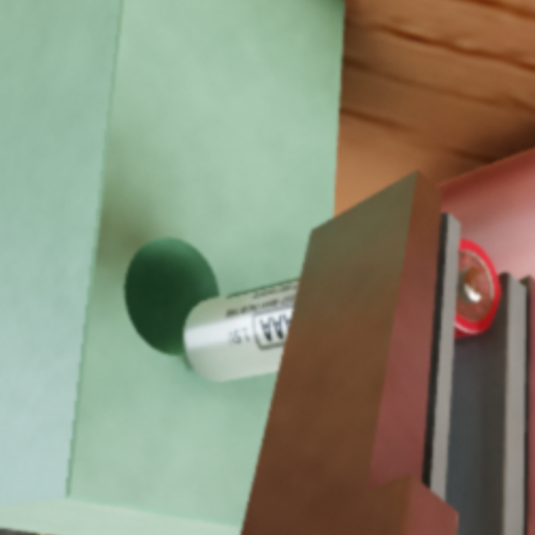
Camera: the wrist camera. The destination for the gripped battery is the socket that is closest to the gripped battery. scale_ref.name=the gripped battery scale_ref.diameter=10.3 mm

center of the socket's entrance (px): (173, 296)
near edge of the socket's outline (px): (126, 306)
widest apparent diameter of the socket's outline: 119 px
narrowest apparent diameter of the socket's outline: 93 px
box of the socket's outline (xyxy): [124, 237, 219, 355]
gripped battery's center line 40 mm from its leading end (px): (446, 290)
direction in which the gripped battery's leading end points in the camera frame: [-0.66, 0.24, 0.71]
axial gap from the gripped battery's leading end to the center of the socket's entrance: 1 mm
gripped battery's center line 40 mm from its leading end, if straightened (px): (445, 291)
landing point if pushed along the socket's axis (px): (207, 341)
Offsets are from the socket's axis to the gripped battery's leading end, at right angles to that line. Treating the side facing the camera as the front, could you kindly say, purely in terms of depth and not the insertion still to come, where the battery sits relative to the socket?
Behind it
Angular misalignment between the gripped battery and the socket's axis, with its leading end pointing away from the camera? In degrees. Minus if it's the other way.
0
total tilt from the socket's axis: 0°
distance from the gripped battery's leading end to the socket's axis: 8 mm
